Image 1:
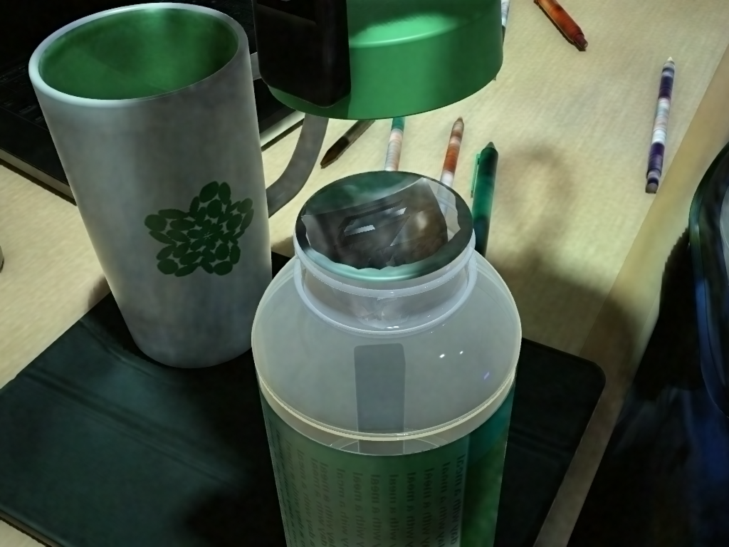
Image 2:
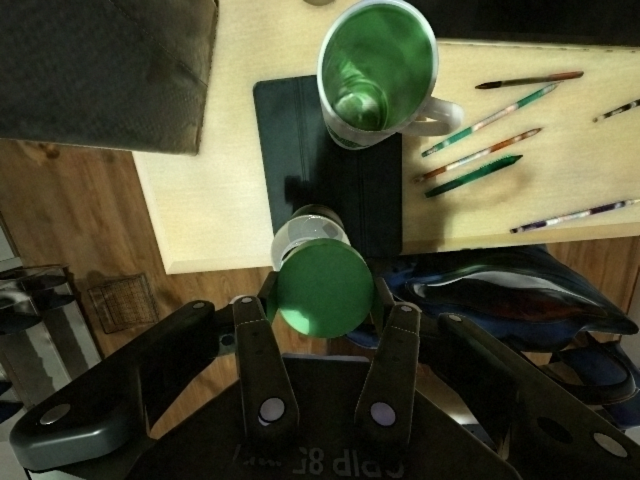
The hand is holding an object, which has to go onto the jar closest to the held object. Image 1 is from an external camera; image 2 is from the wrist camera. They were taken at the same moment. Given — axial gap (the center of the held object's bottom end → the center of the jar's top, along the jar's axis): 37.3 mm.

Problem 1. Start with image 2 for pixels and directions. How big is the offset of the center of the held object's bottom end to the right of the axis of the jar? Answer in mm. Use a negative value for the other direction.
12.9

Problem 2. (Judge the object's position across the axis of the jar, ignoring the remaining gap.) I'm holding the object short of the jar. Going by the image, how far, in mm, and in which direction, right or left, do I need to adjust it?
12.9 mm, left

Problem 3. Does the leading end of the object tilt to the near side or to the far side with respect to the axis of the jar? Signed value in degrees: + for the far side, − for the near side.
5

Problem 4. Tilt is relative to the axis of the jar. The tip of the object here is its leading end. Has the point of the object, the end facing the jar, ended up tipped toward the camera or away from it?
Away from it

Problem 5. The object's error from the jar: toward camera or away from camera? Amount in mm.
Toward camera, 9.7 mm.
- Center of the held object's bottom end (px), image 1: [383, 65]
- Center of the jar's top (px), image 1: [383, 219]
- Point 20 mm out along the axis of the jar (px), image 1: [382, 157]
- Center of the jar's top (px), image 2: [308, 272]
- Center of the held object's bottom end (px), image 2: [324, 282]
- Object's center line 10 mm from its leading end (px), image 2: [324, 288]
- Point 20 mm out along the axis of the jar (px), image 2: [305, 282]
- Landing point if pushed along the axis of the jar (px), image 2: [324, 262]
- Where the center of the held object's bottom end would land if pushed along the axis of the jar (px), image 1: [386, 184]

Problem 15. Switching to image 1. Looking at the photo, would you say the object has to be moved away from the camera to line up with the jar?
No

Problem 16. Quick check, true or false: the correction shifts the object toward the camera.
True
